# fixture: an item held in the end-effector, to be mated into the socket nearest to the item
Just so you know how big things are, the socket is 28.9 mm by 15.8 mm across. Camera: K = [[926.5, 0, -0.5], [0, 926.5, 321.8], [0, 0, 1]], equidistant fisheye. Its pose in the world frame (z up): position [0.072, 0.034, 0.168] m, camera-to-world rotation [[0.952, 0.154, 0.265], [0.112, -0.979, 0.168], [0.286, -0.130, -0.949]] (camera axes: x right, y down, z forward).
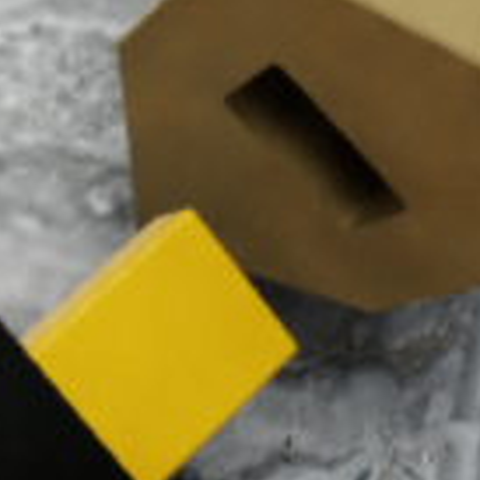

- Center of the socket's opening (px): (314, 152)
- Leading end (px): (228, 280)
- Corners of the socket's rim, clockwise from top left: (220, 99), (275, 61), (410, 209), (345, 232)
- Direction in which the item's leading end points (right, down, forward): [0.74, -0.66, 0.14]
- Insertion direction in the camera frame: [0.62, -0.73, 0.29]
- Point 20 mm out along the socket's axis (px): (245, 246)
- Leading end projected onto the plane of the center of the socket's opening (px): (283, 205)
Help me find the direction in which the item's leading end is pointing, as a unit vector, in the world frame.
[0.64, 0.75, 0.16]
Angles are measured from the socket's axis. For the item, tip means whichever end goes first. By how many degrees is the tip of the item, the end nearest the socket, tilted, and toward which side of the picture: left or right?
9° to the right
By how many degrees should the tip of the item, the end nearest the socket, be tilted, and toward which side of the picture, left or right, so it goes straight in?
9° to the left
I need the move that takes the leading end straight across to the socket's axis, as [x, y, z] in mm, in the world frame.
[-4.9, 3.3, 15.5]
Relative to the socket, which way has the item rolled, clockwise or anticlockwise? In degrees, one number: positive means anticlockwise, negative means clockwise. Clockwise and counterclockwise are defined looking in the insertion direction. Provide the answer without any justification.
-1
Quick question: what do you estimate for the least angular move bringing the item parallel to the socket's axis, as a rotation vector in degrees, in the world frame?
[-8, 5, 7]
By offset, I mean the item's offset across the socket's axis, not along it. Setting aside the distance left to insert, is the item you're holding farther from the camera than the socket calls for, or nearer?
Farther
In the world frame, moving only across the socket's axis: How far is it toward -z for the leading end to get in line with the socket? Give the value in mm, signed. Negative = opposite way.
-15.5
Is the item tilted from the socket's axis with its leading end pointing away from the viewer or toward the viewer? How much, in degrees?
Toward, 7°
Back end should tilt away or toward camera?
toward
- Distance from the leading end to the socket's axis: 16.6 mm
